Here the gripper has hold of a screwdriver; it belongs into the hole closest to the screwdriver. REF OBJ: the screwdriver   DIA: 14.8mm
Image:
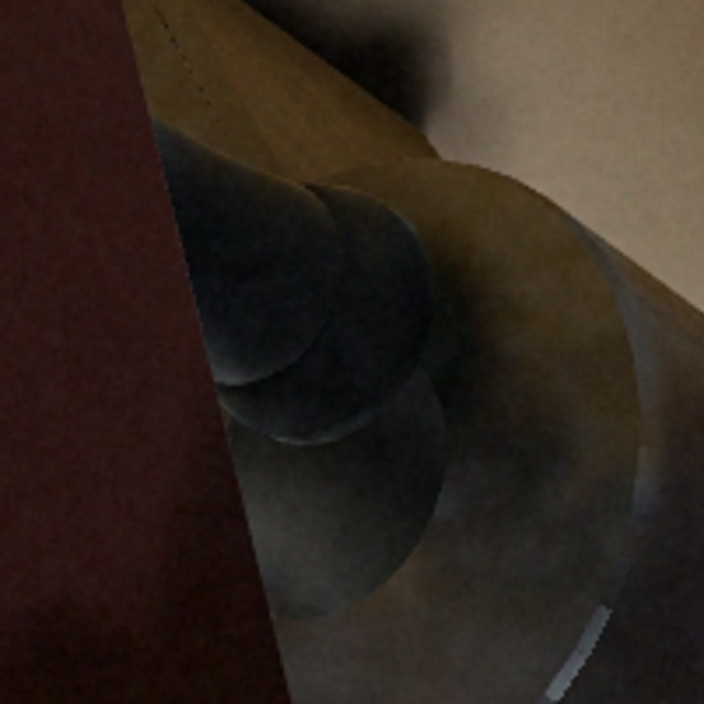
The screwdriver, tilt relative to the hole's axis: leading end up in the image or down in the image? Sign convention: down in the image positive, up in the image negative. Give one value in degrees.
-3
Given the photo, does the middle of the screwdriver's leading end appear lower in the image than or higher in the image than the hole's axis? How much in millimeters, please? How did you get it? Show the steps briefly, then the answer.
Leading end at (345, 329), hole at (320, 474)
Gap along the axis ≈ 0.0 mm
Pushed straight in, it lands at (345, 330)
Its miss has a component of 136.2 px up in the image
Scale that way ≈ 17.63 px/mm
Offset = 136.2 / 17.63 = 7.7 mm
Answer: Higher, 7.7 mm
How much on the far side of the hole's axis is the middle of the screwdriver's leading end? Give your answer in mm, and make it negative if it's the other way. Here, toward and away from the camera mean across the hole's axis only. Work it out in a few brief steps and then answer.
Leading end at (345, 329), hole at (320, 474)
Gap along the axis ≈ 0.0 mm
Pushed straight in, it lands at (345, 330)
Its miss has a component of 51.8 px away from the camera
Scale that way ≈ 13.19 px/mm
Offset = 51.8 / 13.19 = 3.9 mm
Answer: 3.9
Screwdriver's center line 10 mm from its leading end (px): (234, 272)
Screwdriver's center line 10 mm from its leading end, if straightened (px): (232, 259)
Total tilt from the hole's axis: 5°
